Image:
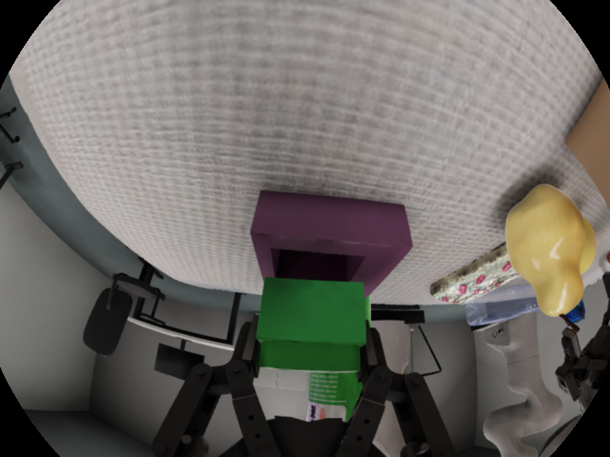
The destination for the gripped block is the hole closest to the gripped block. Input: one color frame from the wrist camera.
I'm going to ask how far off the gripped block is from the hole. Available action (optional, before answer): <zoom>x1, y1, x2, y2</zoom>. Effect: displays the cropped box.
<zoom>230, 190, 440, 400</zoom>
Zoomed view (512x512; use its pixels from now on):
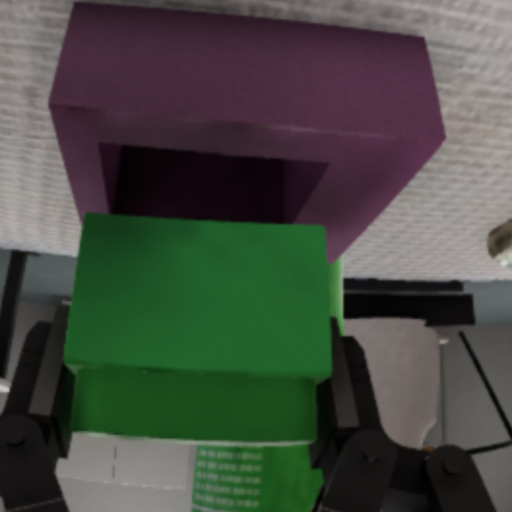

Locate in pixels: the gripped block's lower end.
(199, 261)

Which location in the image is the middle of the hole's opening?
(205, 198)

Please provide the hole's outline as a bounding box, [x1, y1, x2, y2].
[97, 142, 330, 238]

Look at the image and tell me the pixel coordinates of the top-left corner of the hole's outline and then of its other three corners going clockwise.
(97, 142), (330, 162), (283, 238), (110, 223)

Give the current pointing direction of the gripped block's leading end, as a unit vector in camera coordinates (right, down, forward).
[0.06, -0.79, 0.61]

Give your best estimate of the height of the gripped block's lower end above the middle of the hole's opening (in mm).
20.6 mm

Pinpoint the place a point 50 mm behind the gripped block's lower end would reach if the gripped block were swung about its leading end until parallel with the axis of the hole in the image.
(186, 432)

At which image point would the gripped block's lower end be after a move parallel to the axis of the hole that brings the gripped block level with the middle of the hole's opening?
(203, 198)

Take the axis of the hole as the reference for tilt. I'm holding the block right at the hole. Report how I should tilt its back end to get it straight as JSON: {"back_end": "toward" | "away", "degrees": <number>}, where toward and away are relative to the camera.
{"back_end": "away", "degrees": 3}

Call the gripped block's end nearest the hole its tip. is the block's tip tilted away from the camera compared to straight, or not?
yes

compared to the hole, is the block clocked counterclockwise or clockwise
counterclockwise

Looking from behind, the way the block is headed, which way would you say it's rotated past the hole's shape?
Counterclockwise.
